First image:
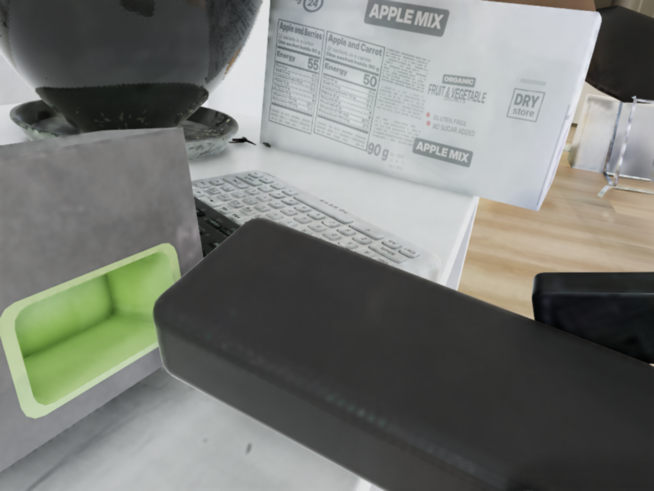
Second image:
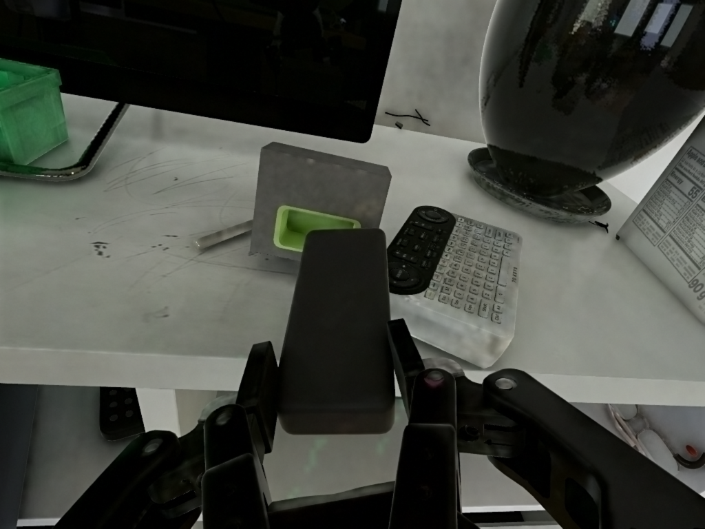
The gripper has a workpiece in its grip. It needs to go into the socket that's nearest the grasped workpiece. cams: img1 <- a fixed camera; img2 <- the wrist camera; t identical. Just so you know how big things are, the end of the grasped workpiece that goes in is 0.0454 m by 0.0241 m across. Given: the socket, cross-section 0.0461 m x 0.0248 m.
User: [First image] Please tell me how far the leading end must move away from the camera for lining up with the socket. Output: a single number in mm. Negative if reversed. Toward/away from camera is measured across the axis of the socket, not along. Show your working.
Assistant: The first image: leading end at (206, 284), socket at (109, 320)
The second image: leading end at (346, 242), socket at (316, 234)
Let g be the gap along the axis, d the offset away from the first image's camera, and s the offset downward in the first image
s ≈ -13.5 mm
In the first image it looks 20.8 mm out along the axis: 0.65 g + 0.76 d + 0.05 s = 20.8
In the second image it looks 18.1 mm across the axis (right is positive): 0.91 d - 0.41 s = 18.1
Solving: g = 16.9 mm, d = 13.8 mm
Final answer: -13.8
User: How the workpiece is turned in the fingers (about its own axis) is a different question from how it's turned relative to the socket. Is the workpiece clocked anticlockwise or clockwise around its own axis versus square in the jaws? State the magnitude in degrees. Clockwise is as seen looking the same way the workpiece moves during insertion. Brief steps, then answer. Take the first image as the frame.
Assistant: Across its leading end, its midline runs from (152, 334) to (251, 244)
Square in the fingers, that would run from (153, 337) to (251, 241)
So it's rolled about 3° clockwise
Final answer: 3° clockwise
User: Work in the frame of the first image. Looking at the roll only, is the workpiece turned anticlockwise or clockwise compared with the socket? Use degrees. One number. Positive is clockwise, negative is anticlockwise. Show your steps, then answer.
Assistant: Across its leading end, its midline runs from (152, 334) to (251, 244)
Matched to the socket, that would run from (151, 316) to (250, 259)
So it's rolled about 15° anticlockwise
Final answer: -15
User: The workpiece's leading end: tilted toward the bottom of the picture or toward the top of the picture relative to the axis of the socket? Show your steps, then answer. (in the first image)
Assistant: Leading end at (206, 284)
50 mm back along its center line: (377, 361)
If it were straight, that would be at (379, 310)
The difference has a component of 51.0 px toward the bottom of the picture
At about 4.45 px/mm, that's 51.0 / 4.45 = 11.5 mm
Its rear end leans asin(11.5 / 50) = 13° that way, so its leading end points toward the top of the picture
Final answer: up
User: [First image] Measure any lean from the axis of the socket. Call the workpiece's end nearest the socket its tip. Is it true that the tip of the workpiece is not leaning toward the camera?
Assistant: No
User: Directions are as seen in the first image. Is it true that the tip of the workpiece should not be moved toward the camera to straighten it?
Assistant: Yes
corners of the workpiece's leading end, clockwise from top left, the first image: (145, 301), (249, 213), (252, 272), (158, 363)
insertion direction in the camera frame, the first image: [-0.87, -0.08, 0.49]
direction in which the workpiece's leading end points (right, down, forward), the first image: [-0.88, -0.34, 0.34]
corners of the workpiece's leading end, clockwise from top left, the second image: (309, 228), (381, 225), (382, 255), (314, 257)
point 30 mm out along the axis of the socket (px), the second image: (311, 252)
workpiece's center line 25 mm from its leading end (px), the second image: (344, 271)
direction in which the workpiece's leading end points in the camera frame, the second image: [0.03, -0.66, 0.75]
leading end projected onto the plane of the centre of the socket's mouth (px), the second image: (347, 232)
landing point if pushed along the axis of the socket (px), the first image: (160, 277)
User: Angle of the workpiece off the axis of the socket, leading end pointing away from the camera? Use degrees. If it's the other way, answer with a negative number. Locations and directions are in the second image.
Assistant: -17
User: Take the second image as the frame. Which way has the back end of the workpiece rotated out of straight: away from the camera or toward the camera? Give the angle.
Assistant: Away from the camera, 17°
